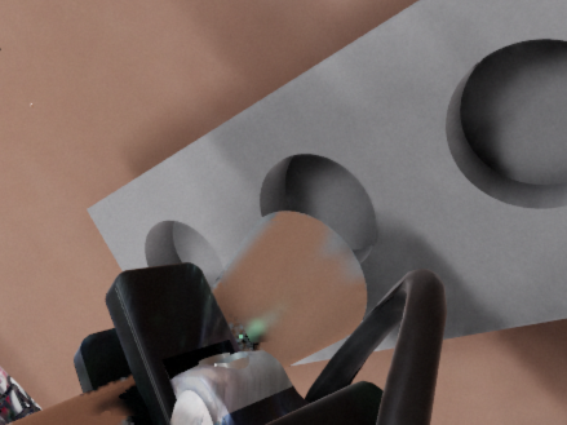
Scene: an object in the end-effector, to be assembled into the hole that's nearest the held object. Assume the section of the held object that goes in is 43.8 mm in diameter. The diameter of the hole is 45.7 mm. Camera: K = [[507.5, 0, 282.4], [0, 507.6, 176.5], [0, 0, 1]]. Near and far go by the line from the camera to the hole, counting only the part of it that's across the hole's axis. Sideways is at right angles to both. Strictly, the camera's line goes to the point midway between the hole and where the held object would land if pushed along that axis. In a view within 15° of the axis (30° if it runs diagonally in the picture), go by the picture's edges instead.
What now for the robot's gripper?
Tilt the object's back end 3° down in the image, pivoting on its leading end. Shift the object 11.4 mm up in the image. Then slide it straight in.
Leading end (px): [301, 278]
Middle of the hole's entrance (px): [314, 215]
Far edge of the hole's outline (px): [280, 250]
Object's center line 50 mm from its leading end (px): [189, 377]
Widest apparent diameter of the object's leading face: 146 px
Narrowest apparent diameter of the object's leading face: 107 px
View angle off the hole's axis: 37°
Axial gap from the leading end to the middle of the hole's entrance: 27.7 mm
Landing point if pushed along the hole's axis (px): [338, 238]
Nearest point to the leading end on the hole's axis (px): [274, 251]
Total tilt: 3°
